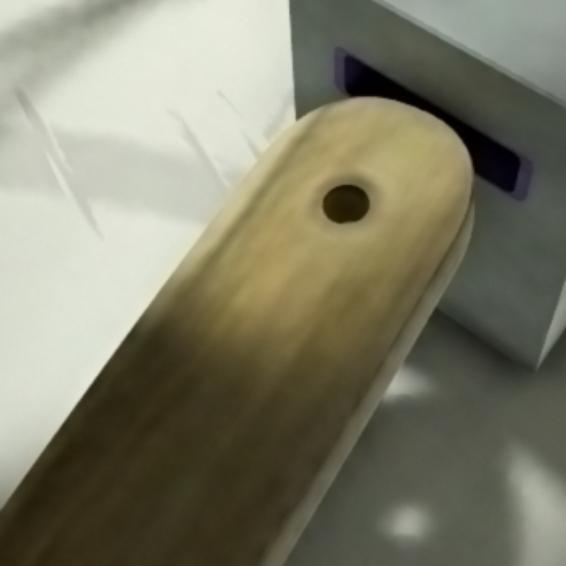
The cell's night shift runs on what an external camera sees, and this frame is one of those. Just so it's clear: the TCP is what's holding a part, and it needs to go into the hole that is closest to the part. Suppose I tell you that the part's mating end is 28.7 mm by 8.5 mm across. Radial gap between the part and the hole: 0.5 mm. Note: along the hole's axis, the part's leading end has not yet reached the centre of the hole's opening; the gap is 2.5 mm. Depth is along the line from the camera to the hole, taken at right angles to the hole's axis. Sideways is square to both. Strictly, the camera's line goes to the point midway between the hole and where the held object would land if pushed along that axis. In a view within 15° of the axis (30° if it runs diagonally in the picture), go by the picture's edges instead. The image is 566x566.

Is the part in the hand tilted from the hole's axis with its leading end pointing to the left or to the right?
left
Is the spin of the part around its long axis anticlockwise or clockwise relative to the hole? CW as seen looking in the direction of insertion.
anticlockwise
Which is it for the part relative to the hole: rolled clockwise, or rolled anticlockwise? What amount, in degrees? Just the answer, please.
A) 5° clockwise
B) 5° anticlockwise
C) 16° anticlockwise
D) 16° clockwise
B
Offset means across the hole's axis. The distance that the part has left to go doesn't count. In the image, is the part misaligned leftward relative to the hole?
Yes
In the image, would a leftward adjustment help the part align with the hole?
No
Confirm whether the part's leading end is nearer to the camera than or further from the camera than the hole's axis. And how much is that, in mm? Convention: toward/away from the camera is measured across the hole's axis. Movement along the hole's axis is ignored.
2 mm nearer
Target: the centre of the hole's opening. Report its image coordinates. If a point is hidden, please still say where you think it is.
(427, 122)
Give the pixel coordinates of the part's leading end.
(415, 122)
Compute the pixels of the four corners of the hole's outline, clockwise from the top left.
(344, 51), (521, 157), (513, 196), (344, 92)
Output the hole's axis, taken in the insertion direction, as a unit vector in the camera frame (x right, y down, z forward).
[0.62, -0.59, 0.52]
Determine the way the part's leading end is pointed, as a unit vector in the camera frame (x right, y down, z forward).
[0.51, -0.65, 0.57]
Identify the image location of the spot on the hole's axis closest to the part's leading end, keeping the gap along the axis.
(416, 134)
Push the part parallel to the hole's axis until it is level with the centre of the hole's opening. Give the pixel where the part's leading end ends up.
(425, 110)
